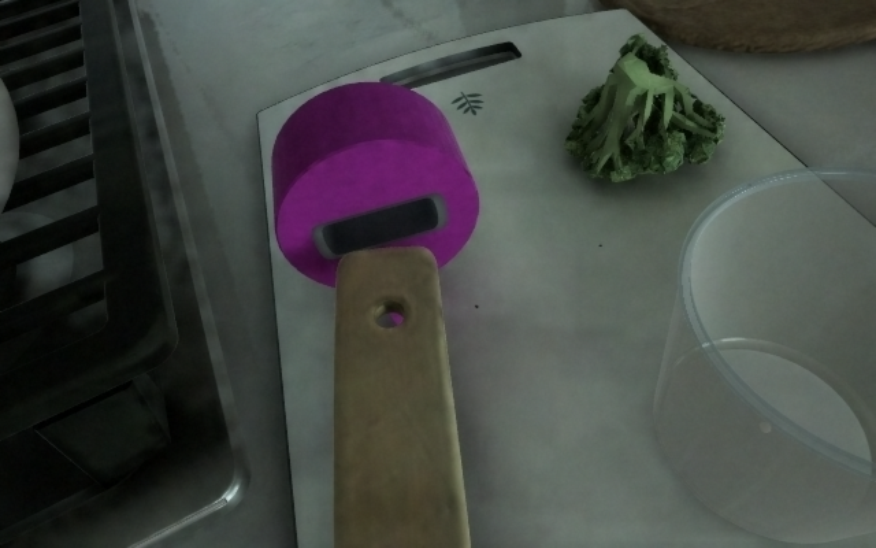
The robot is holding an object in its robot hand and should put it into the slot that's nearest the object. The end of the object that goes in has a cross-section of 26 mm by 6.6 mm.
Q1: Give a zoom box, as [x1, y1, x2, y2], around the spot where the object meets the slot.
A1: [140, 88, 600, 548]
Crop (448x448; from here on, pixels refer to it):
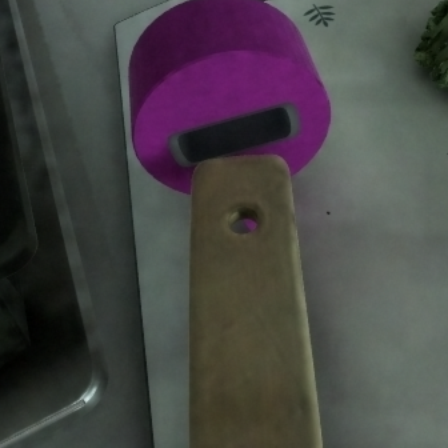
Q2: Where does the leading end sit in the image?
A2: (240, 159)
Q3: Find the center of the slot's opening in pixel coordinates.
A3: (235, 135)
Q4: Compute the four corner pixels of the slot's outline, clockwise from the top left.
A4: (174, 136), (286, 105), (293, 135), (187, 164)
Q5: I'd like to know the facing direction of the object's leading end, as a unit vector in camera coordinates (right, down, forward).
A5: [-0.09, -0.84, 0.54]
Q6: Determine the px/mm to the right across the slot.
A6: 3.6
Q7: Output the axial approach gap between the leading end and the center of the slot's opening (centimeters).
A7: 0.9
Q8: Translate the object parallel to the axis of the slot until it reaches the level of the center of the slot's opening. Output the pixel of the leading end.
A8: (235, 135)
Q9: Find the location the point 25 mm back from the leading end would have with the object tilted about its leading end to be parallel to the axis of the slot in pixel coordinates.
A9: (258, 235)
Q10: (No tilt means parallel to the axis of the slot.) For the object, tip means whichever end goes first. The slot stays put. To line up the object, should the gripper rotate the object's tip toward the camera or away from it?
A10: Rotate the tip 6° away from the camera.
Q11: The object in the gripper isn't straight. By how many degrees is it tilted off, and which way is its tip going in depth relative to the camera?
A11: 6°, tip toward the camera
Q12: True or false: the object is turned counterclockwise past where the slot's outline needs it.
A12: False
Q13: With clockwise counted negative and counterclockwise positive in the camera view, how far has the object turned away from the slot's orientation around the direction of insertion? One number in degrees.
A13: -7°
